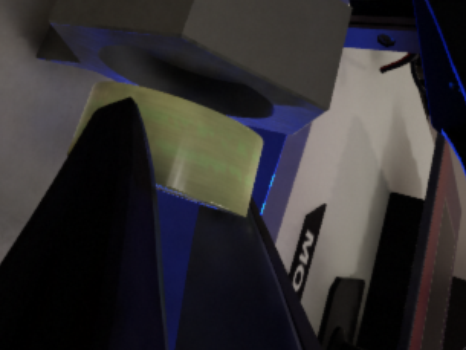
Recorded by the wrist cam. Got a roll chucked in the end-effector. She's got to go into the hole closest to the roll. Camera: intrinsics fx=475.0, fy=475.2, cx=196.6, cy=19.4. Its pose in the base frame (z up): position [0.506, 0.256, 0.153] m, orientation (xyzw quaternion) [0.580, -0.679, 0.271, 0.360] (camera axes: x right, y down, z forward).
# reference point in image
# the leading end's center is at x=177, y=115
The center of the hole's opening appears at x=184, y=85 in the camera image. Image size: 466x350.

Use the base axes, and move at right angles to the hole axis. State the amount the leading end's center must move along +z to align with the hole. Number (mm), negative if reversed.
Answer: -4.6
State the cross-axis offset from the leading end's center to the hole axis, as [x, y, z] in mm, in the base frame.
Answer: [-2.8, -3.5, -4.6]
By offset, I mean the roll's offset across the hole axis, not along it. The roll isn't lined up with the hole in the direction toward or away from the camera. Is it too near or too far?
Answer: Too near
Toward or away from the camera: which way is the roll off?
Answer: Toward the camera
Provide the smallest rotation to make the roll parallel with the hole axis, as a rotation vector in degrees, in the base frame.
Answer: [0, 0, 0]
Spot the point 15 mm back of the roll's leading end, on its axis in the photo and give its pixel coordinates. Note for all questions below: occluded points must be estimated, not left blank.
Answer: x=157, y=175
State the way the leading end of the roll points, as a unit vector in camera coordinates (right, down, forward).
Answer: [0.30, -0.88, 0.36]
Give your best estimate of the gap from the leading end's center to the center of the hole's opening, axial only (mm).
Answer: 9.3 mm
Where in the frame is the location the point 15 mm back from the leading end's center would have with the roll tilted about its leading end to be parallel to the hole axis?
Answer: x=157, y=175
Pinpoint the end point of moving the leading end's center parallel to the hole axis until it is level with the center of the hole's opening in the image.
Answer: x=189, y=81
